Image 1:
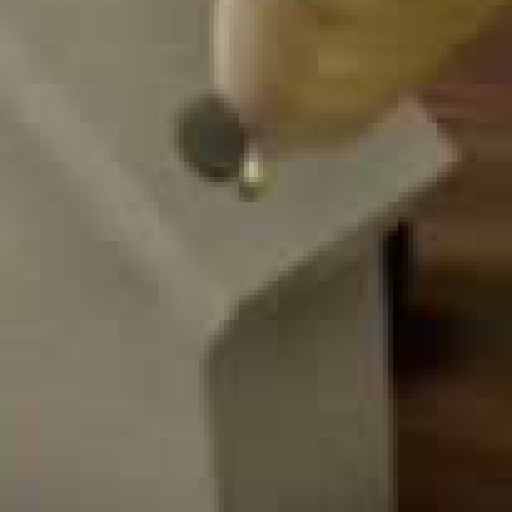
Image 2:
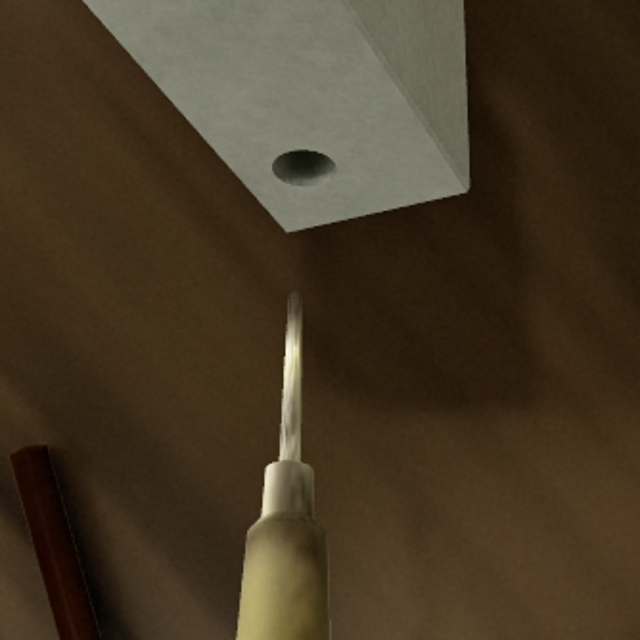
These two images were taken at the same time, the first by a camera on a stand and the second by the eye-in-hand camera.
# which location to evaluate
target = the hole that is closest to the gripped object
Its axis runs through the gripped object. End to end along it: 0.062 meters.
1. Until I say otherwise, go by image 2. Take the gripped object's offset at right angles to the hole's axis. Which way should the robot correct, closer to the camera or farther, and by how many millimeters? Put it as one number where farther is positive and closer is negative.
-5.5 mm
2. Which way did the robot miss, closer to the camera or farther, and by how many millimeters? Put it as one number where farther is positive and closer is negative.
+5.5 mm
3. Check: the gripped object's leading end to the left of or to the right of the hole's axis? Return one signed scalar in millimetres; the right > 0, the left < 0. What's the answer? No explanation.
-0.5
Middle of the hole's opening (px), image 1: x=224, y=137
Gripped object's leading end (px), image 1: x=248, y=192
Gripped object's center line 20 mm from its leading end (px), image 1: x=296, y=91
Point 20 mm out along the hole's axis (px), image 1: x=259, y=27
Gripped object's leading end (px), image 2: x=295, y=289
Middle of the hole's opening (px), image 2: x=304, y=168
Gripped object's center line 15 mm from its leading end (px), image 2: x=290, y=451
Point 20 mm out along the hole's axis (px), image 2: x=299, y=379
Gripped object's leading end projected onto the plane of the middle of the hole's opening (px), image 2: x=297, y=203
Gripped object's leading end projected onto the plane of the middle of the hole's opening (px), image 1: x=233, y=224
